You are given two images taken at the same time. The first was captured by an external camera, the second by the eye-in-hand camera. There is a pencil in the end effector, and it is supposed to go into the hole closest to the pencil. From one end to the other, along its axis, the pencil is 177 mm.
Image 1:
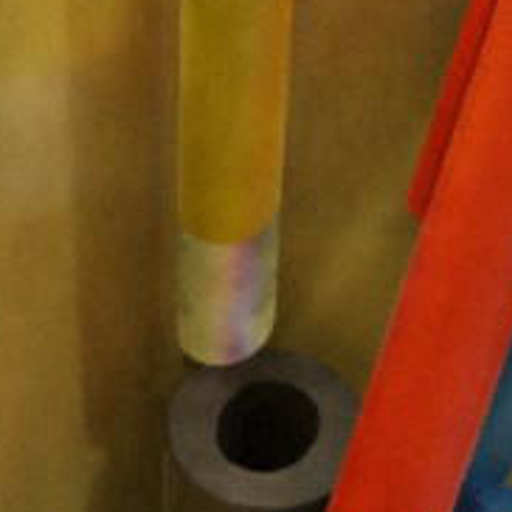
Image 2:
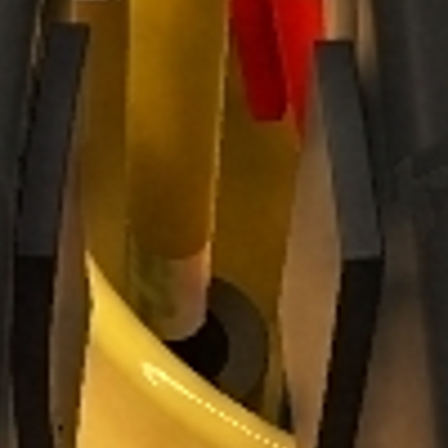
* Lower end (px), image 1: [224, 330]
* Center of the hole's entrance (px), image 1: [268, 426]
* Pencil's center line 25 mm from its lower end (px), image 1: [232, 107]
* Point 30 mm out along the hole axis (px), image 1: [287, 175]
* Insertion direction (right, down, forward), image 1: [-0.06, 0.63, 0.77]
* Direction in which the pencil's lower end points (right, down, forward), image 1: [-0.05, 0.63, 0.77]
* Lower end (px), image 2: [165, 306]
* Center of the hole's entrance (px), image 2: [187, 341]
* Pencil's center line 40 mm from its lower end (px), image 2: [176, 44]
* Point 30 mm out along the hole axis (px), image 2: [201, 166]
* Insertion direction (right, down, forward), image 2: [-0.07, 0.69, 0.72]
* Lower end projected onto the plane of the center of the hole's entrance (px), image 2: [161, 368]
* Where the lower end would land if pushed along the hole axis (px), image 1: [219, 422]

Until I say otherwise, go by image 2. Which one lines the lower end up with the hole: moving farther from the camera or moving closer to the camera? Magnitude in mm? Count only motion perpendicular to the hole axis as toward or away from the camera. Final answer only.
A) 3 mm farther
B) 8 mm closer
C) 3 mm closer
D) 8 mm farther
A

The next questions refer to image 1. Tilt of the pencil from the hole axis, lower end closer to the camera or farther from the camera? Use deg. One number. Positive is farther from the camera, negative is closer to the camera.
-0.2

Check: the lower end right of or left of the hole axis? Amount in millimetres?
Left, 4 mm
